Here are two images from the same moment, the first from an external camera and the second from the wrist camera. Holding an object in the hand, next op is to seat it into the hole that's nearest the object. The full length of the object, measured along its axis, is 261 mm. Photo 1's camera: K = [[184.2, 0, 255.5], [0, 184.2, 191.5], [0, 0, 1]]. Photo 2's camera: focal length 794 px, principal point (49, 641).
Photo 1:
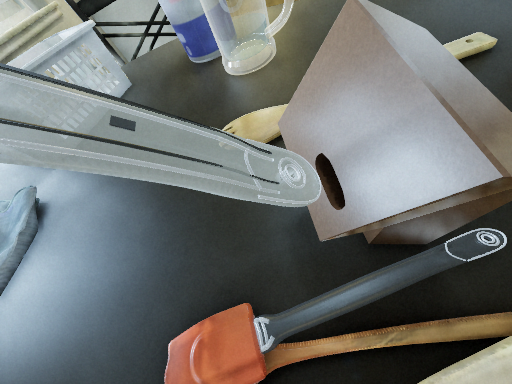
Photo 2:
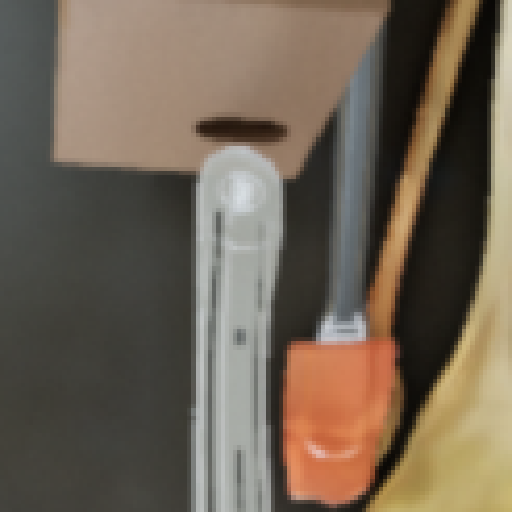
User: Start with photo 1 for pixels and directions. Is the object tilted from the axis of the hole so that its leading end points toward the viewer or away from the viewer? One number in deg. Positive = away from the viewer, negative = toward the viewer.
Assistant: 11

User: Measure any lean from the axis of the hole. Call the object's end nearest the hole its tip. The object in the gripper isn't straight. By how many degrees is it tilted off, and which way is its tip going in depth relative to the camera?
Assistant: 11°, tip away from the camera

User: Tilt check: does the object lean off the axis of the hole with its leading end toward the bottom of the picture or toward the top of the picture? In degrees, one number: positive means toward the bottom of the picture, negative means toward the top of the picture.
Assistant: 9

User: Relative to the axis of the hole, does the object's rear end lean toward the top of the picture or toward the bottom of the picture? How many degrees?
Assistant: 9° up
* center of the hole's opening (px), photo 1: (329, 180)
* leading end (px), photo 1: (316, 181)
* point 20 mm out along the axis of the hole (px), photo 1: (288, 182)
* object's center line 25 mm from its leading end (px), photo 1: (268, 172)
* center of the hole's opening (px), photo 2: (242, 130)
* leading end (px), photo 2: (239, 152)
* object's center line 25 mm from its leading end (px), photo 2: (238, 225)
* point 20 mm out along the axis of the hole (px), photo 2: (240, 201)
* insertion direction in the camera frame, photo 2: [0.04, -1.00, 0.06]
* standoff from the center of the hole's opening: 6 mm
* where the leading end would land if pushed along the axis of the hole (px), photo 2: (239, 132)
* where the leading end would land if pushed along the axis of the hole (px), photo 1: (327, 180)

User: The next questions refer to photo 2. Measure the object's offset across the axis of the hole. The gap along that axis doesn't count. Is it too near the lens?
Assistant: No
